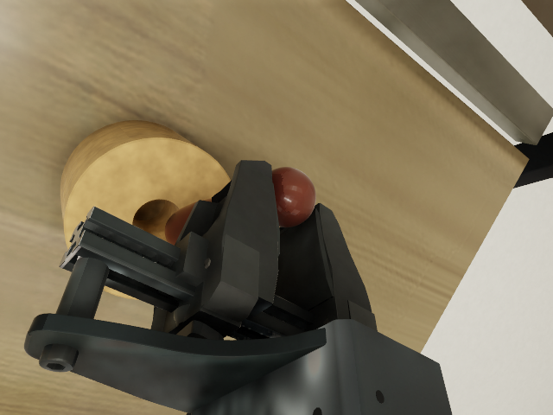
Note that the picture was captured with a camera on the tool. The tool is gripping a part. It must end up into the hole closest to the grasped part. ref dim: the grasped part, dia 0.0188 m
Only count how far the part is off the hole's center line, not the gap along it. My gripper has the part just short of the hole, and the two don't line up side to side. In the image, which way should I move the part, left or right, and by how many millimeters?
Left, 8 mm
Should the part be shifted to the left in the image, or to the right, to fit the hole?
It should be shifted to the left.
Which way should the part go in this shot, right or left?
It should go left.
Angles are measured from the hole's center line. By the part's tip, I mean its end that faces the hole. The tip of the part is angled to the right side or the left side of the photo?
It is angled to the left side.
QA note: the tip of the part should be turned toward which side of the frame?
Right
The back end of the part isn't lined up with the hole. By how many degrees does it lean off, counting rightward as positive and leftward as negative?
+18°
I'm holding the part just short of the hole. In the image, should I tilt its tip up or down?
Up
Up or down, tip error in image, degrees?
Down 26°
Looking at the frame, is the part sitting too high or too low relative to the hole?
Too low
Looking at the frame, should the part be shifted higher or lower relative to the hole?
Higher
